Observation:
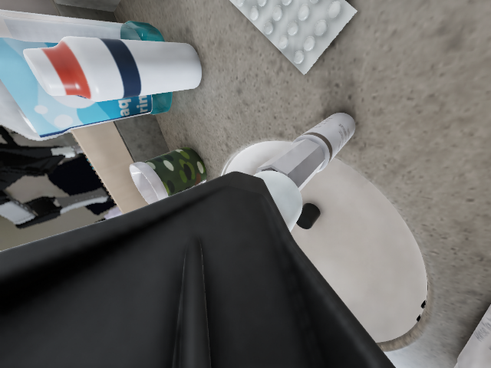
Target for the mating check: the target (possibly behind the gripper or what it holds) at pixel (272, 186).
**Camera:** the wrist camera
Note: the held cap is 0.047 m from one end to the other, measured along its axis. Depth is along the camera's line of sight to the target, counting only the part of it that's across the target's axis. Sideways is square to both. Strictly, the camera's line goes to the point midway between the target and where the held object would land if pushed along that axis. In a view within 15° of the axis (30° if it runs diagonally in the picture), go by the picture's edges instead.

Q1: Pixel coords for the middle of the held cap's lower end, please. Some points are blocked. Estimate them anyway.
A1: [273, 198]
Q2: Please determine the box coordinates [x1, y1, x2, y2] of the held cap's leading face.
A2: [248, 170, 303, 223]
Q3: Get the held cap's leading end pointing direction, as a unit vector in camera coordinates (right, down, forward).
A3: [0.53, -0.34, 0.78]
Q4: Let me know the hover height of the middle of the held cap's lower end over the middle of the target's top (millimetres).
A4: 5
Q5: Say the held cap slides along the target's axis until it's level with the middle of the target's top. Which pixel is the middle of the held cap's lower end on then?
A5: [278, 192]
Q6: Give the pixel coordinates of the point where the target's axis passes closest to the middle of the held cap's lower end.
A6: [266, 191]
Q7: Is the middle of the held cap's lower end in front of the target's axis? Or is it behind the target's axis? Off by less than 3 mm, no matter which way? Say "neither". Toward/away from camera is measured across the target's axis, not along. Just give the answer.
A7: neither
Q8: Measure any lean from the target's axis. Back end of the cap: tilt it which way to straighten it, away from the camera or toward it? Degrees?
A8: Away from the camera, 12.3°
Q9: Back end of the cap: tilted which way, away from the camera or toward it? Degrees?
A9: Toward the camera, 12.3°
